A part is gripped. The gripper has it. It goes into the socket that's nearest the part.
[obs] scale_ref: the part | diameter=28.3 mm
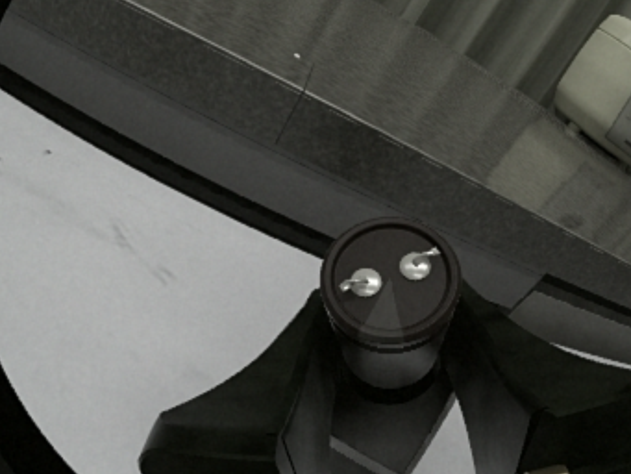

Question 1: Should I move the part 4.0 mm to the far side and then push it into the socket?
No. That move goes the wrong way. Swing the part's rear end 9° to the far side, pivoting on its leading end. Shift the part 4.0 mm to the near side. Then push it straight in.
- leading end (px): [390, 343]
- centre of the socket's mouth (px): [390, 358]
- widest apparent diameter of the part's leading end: 96 px
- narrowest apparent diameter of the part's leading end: 89 px
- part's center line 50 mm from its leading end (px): [390, 272]
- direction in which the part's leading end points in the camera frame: [0.03, 0.67, 0.74]
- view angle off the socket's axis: 23°
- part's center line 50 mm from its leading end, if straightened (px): [383, 240]
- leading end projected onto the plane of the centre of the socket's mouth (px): [390, 346]
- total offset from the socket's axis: 4.0 mm
